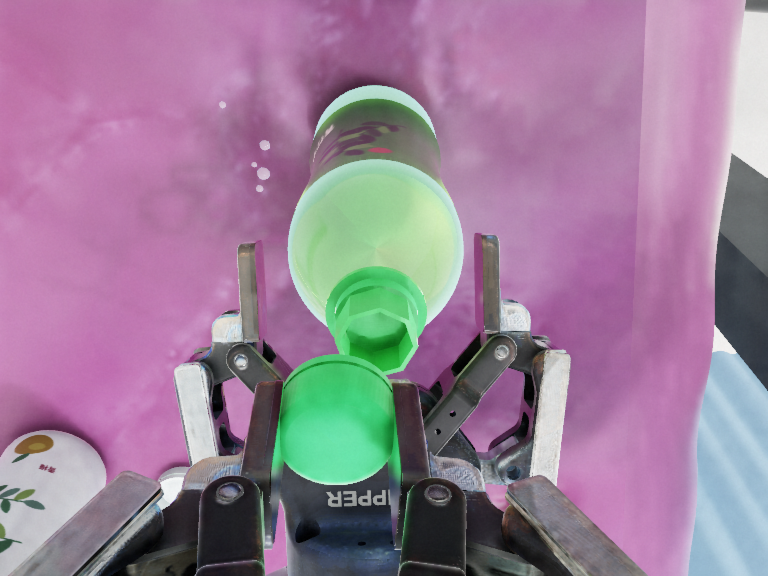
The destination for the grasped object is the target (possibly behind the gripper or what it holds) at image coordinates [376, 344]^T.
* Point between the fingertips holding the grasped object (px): (336, 409)
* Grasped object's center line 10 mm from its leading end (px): (336, 426)
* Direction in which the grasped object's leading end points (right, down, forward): [-0.02, -0.49, 0.87]
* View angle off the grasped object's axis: 38 deg
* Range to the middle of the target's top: 21.7 cm

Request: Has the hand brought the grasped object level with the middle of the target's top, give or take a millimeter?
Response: No
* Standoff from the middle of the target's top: 29 mm
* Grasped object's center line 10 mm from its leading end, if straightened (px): (336, 425)
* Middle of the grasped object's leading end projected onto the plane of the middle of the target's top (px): (342, 342)

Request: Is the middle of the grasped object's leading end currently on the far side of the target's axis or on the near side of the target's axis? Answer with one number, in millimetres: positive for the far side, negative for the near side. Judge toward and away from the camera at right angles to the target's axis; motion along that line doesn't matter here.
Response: 0

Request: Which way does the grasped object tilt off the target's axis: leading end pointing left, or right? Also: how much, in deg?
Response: 0 deg

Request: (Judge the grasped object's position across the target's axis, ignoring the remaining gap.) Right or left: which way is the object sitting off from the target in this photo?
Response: left

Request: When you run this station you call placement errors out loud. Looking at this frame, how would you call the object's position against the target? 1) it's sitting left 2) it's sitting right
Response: 1
